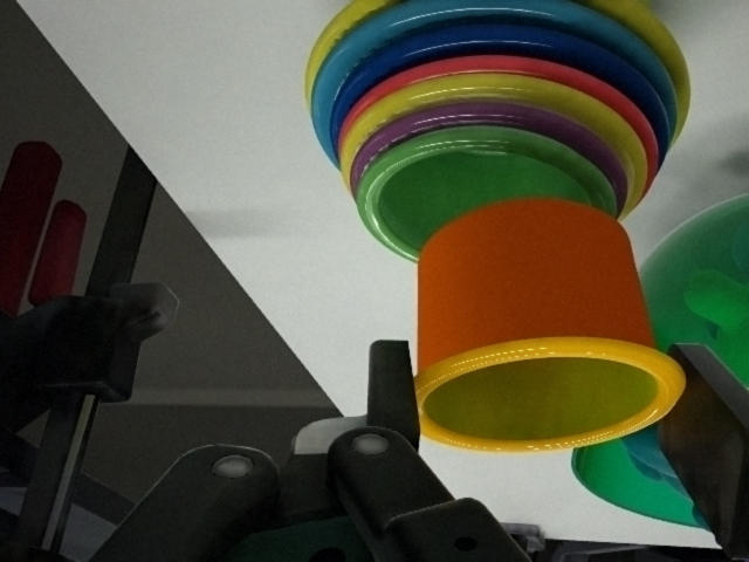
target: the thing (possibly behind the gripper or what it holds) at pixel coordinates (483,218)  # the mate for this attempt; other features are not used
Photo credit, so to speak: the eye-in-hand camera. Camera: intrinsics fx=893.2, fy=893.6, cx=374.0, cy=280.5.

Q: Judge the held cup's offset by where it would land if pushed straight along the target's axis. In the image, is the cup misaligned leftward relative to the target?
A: No

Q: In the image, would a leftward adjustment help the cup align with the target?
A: Yes

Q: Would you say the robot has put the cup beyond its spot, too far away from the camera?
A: No

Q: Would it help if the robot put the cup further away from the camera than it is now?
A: Yes

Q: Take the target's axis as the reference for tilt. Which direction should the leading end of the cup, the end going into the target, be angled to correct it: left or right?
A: right
